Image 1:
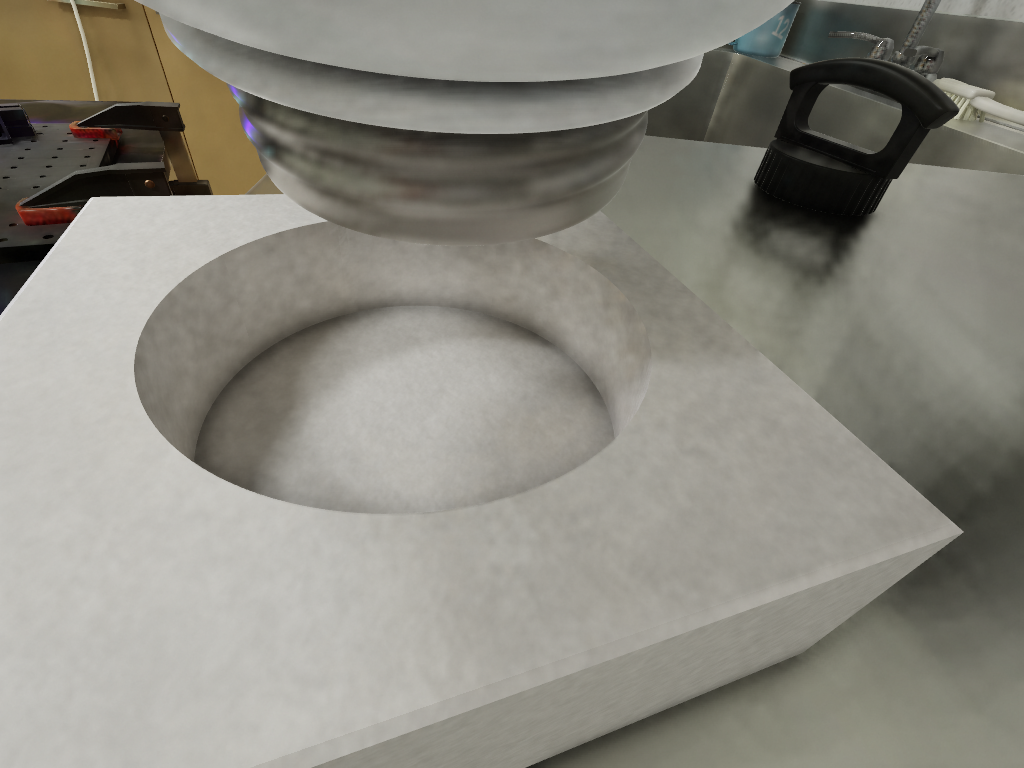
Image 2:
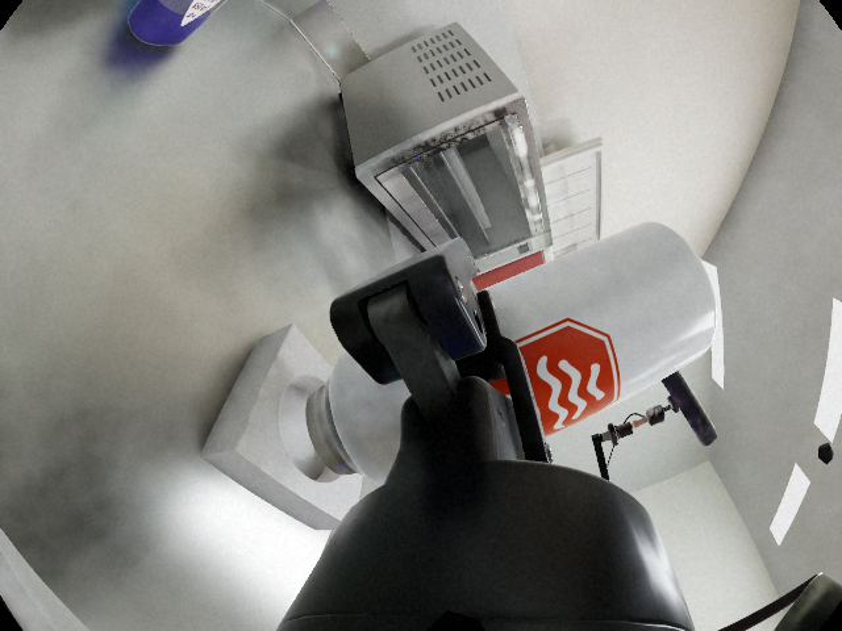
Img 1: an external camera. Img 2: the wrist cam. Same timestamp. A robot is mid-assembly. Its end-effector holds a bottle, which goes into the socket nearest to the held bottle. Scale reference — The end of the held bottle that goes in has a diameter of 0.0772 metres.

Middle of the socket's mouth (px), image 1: (417, 310)
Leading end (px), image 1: (451, 141)
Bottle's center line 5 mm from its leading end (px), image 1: (451, 107)
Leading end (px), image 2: (331, 431)
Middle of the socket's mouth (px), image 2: (319, 428)
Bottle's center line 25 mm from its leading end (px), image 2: (366, 420)
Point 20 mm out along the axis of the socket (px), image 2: (341, 422)
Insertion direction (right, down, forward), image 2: [-0.89, 0.35, 0.30]
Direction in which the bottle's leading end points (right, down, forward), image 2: [-0.91, 0.39, 0.12]
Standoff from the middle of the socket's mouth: 22.2 mm
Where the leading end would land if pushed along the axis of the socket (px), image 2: (306, 437)
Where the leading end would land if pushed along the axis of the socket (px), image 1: (449, 266)
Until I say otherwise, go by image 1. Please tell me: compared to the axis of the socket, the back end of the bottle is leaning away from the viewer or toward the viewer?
Toward
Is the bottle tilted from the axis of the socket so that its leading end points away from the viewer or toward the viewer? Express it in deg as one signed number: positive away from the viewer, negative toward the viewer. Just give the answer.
+10.1
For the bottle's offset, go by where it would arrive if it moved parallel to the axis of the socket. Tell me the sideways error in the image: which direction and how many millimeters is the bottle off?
Right, 5.6 mm
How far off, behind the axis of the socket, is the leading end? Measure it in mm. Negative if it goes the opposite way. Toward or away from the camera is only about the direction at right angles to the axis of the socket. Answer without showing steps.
+15.6
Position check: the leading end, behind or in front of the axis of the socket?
Behind
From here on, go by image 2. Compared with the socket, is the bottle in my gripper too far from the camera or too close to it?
It's too close to the camera.
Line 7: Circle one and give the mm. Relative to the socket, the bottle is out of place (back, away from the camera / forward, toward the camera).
Forward, toward the camera, 16.0 mm
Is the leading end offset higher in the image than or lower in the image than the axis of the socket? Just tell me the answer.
Lower
